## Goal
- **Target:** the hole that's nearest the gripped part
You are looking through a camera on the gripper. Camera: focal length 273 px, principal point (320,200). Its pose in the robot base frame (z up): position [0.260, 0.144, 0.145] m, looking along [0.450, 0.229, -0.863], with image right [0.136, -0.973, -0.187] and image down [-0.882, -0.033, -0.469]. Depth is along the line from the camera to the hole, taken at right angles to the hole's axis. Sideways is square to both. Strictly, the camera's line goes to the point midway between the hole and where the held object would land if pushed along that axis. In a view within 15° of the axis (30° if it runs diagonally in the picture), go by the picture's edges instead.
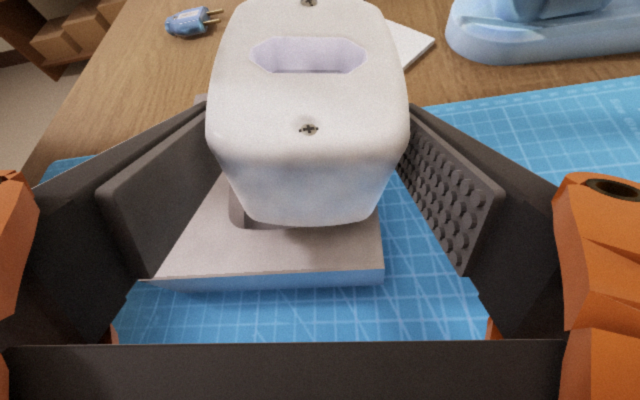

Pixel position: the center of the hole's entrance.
(287,156)

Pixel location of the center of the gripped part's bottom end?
(309,150)

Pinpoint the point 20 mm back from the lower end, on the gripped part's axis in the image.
(309,118)

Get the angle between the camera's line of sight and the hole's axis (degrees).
41.3

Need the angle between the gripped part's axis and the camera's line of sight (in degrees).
39.8

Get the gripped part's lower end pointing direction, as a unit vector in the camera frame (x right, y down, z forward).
[-0.03, 0.49, 0.87]

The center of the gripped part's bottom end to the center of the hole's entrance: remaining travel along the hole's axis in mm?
11.0 mm

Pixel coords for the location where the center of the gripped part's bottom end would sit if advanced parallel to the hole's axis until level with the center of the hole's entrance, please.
(314,163)

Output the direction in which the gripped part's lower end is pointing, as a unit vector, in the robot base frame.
[-0.05, 0.21, -0.98]

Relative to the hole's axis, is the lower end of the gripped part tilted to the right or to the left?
Left

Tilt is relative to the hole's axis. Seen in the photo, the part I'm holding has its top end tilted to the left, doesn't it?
No

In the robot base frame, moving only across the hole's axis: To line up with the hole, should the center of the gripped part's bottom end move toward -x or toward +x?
+x

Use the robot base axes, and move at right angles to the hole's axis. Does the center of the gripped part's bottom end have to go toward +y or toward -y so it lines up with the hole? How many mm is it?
15.4 mm +y

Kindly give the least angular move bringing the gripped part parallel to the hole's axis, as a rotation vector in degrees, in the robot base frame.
[-12, -3, 0]

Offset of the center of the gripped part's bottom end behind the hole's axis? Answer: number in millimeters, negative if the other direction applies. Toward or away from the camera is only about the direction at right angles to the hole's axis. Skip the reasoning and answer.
-11.2

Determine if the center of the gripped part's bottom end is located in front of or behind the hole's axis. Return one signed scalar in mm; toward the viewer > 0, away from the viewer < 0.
+11.2
